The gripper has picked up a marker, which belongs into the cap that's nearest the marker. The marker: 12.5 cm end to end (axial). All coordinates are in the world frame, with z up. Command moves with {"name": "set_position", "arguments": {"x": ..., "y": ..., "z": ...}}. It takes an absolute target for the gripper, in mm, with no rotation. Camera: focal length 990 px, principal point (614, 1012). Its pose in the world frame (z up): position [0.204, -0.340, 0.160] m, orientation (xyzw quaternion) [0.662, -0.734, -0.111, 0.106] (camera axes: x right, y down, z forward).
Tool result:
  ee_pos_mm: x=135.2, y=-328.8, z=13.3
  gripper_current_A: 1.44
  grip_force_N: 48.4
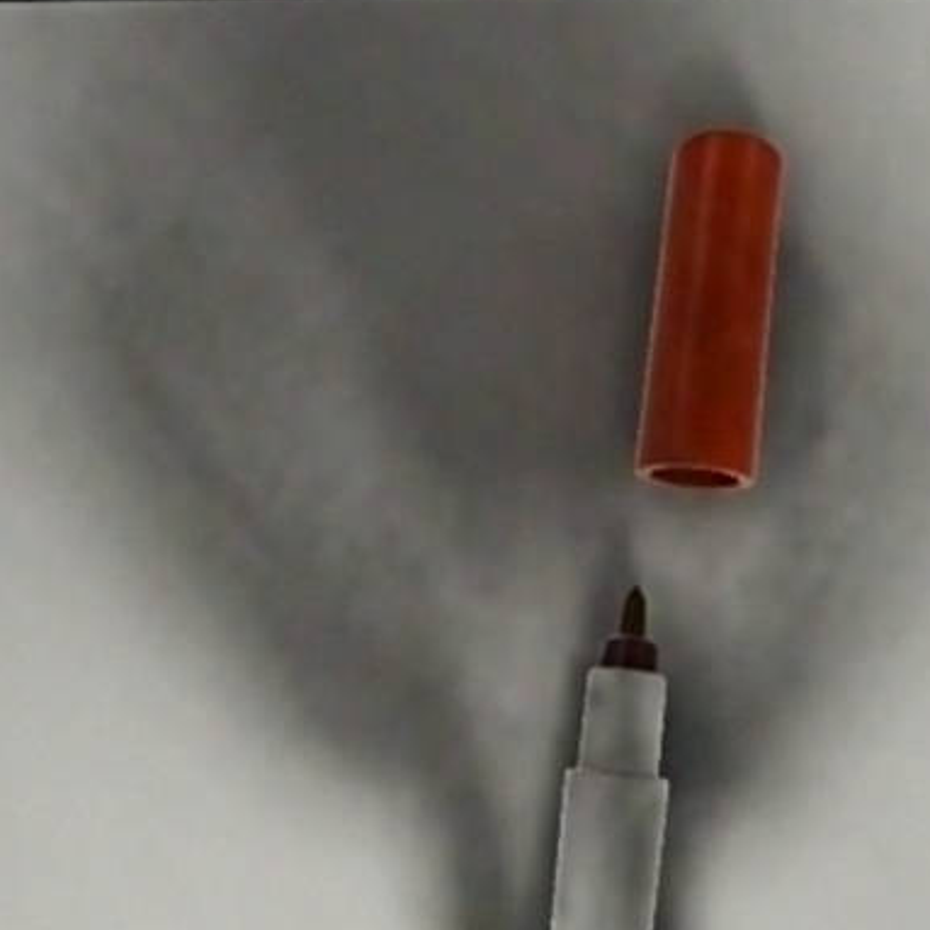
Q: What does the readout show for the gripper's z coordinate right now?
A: 13.3
